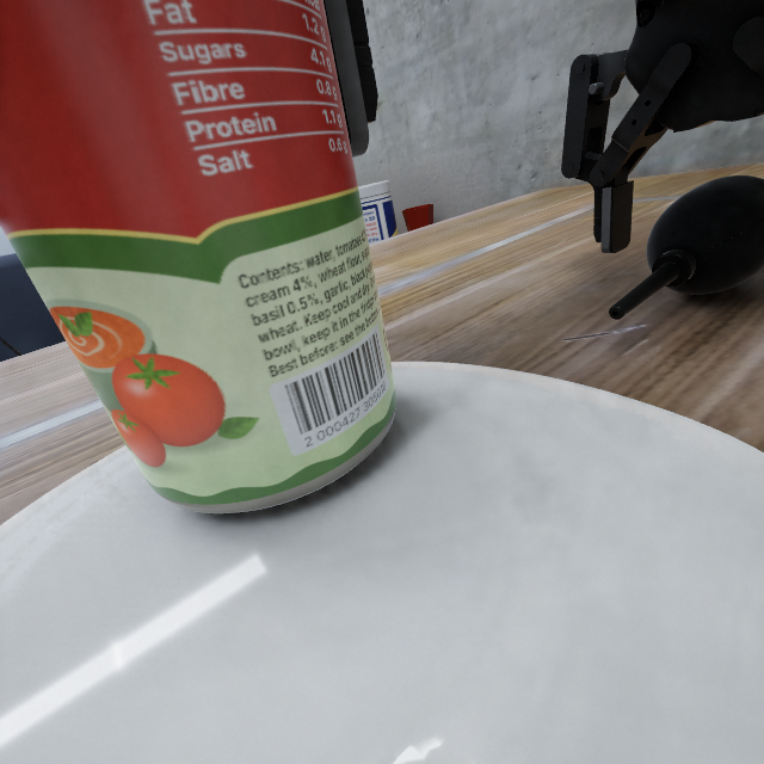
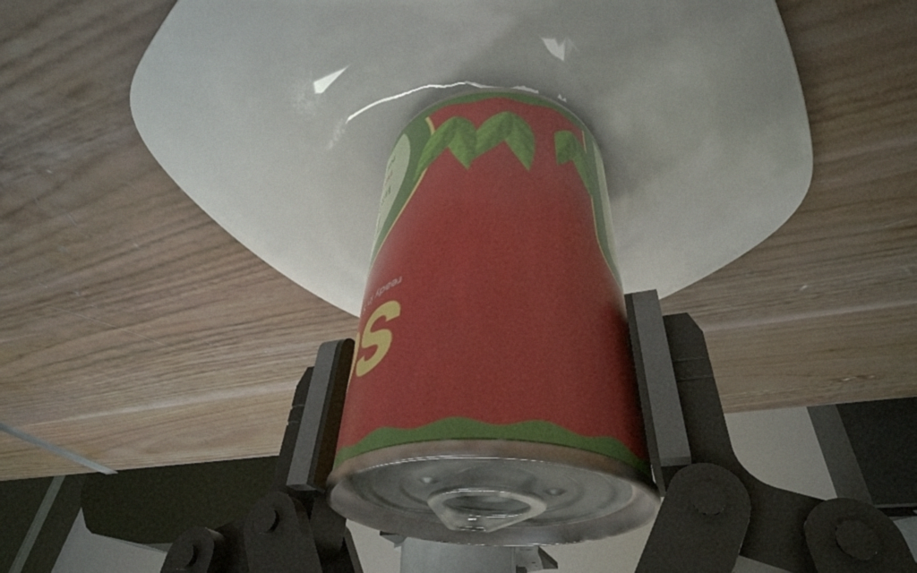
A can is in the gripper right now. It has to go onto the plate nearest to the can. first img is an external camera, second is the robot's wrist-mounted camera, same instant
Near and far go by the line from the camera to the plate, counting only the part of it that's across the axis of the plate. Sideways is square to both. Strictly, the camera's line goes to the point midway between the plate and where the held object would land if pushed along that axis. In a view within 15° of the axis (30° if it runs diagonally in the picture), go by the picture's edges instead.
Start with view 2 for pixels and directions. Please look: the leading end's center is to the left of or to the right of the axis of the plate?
Right
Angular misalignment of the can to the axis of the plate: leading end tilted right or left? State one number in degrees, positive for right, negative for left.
-1
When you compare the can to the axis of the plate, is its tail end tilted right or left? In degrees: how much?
1 degree right
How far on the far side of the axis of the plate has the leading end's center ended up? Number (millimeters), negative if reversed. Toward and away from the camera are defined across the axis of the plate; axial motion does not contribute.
-24.1
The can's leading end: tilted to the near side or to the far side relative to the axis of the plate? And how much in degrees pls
1 degree to the near side
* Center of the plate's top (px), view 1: [259, 504]
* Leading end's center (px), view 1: [280, 429]
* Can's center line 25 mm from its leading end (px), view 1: [250, 345]
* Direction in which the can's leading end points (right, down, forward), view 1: [0.18, 0.87, 0.46]
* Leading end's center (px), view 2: [493, 173]
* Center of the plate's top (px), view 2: [472, 217]
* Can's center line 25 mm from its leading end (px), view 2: [493, 233]
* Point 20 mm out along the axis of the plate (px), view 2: [469, 261]
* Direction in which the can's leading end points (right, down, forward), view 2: [0.05, -0.81, 0.59]
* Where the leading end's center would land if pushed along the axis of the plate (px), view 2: [494, 165]
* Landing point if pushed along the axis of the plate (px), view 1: [284, 440]
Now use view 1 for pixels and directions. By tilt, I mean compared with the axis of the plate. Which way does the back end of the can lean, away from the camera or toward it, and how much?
Toward the camera, 2 degrees.
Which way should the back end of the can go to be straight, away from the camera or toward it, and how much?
Away from the camera, 2 degrees.
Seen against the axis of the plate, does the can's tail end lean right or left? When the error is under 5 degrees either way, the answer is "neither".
neither
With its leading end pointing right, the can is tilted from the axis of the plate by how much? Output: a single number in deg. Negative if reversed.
-1
